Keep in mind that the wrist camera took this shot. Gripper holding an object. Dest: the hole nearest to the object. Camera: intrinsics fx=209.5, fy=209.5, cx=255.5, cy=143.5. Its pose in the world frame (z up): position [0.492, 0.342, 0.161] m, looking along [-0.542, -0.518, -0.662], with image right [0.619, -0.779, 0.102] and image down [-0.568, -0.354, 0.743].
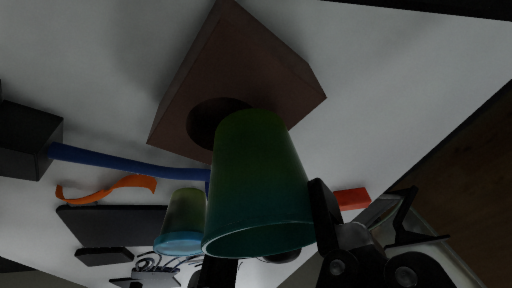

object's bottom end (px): [250, 133]
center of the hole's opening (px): [224, 128]
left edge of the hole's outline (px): [186, 130]
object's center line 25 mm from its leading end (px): [254, 161]
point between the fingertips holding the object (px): [268, 201]
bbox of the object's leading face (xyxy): [215, 106, 284, 153]
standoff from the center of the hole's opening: 0.92 cm
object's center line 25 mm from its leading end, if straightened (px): [253, 159]
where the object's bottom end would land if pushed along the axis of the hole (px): [249, 124]
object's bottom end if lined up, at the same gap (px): [224, 137]

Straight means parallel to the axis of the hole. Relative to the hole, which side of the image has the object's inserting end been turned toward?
Left

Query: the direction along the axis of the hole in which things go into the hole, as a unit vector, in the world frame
[0.00, 0.00, -1.00]

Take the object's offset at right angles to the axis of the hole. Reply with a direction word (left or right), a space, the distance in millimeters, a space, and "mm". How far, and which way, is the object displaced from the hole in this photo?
right 19.3 mm

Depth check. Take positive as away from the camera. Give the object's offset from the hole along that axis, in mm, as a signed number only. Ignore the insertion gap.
-2.7

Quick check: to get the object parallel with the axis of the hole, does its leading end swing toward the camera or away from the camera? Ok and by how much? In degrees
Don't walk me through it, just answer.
4 degrees away

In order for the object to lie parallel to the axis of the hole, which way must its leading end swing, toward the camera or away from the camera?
away

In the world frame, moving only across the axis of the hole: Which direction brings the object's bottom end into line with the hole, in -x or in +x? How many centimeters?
1.39 cm -x

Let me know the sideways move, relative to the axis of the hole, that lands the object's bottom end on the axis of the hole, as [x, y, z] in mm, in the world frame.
[-13.9, 13.7, 0.0]

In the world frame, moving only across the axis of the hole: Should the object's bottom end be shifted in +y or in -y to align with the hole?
+y
